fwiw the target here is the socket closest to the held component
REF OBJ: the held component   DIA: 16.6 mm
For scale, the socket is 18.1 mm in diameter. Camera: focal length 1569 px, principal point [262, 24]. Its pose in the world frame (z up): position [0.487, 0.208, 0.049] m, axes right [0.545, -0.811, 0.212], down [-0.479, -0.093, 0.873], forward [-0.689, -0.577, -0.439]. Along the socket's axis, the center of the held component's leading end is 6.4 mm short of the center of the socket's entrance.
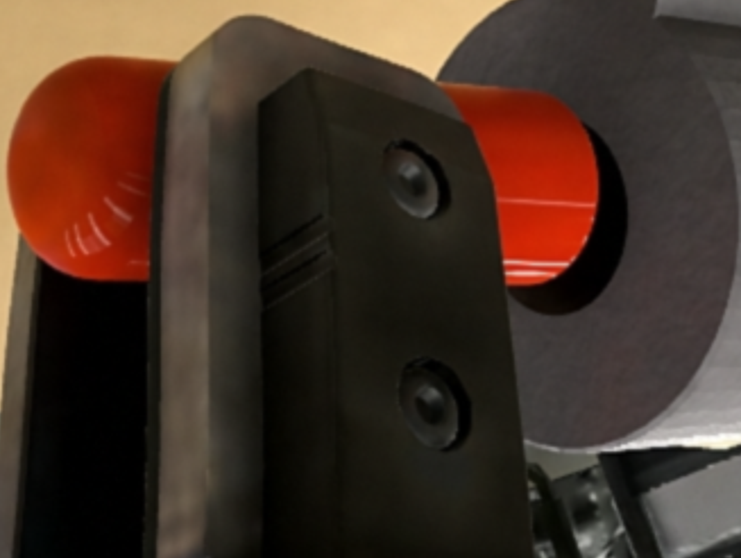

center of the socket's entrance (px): [550, 213]
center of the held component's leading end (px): [529, 186]
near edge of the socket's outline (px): [628, 217]
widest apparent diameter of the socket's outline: 202 px
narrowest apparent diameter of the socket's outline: 146 px
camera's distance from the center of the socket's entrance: 14.5 cm
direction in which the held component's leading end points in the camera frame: [0.82, 0.09, 0.56]
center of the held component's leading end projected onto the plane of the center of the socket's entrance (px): [580, 189]
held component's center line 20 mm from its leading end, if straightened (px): [349, 178]
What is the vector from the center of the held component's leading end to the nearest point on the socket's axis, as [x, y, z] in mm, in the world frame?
[-4.2, 0.0, 0.5]
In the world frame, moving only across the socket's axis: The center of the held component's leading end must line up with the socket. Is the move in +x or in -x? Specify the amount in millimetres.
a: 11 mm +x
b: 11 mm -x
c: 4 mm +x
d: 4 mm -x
d
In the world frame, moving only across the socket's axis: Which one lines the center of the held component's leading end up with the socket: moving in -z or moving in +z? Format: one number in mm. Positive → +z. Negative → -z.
1
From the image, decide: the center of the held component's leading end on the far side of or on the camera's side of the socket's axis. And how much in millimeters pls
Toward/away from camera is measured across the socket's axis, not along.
4 mm to the camera's side
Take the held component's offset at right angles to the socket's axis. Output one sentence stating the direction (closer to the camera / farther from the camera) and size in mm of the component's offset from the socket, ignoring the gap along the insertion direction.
The component is 4 mm closer to the camera.
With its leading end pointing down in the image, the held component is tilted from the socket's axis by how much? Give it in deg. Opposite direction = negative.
0
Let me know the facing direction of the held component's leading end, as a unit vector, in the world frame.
[0.01, -1.00, 0.01]
